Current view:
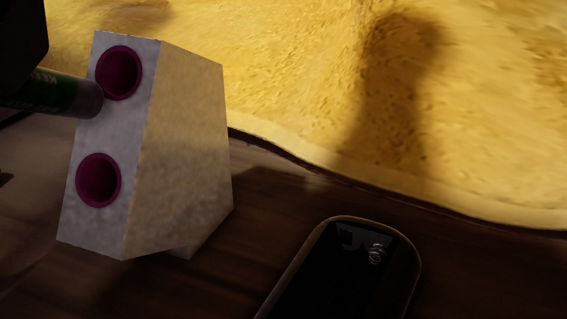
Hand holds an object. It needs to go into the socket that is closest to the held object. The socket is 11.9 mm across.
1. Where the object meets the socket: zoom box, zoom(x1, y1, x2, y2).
zoom(0, 10, 170, 180)
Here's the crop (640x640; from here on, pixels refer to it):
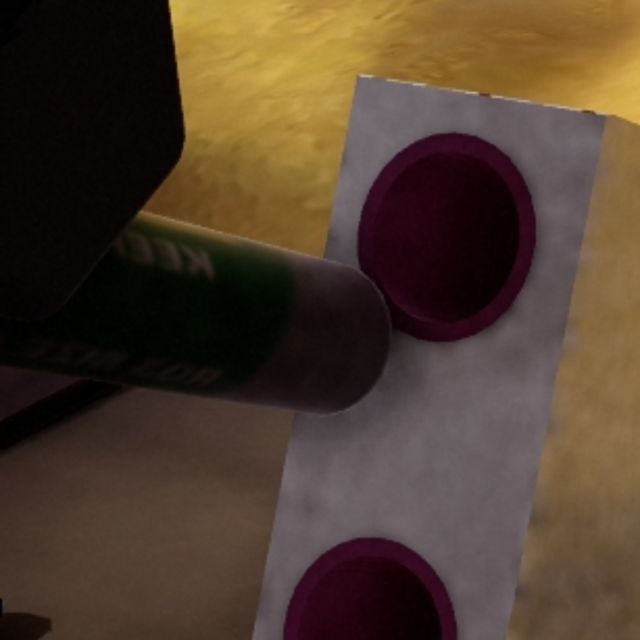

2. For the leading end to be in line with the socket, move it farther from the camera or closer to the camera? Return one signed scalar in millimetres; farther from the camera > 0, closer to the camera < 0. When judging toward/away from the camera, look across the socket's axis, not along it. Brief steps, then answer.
Leading end at (332, 340), socket at (445, 237)
Gap along the axis ≈ 5.3 mm
Pushed straight in, it lands at (382, 349)
Its miss has a component of 38.9 px farther from the camera
Scale that way ≈ 12.18 px/mm
Offset = 38.9 / 12.18 = 3.2 mm
Final answer: -3.2

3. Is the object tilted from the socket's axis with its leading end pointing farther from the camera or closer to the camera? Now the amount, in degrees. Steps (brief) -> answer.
If it were straight, the object would be seen about 38° from end-on
It's seen about 38° from end-on
Its back end leans 38 - 38 = 0°
Final answer: 0°

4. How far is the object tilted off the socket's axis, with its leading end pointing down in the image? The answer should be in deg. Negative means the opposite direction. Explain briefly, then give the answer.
Leading end at (332, 340)
20 mm back along its center line: (112, 294)
If it were straight, that would be at (111, 299)
The difference has a component of 5.6 px up in the image
At about 17.1 px/mm, that's 5.6 / 17.1 = 0.3 mm
Its back end leans asin(0.3 / 20) = 1° that way, so its leading end points down in the image
Final answer: 1

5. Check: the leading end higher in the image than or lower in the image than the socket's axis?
lower

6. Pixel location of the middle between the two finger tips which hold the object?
(18, 220)

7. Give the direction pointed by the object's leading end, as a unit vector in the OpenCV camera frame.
[0.33, 0.04, 0.94]

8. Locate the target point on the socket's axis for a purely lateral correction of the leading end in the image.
(397, 224)

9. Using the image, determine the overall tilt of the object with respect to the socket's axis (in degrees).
1°
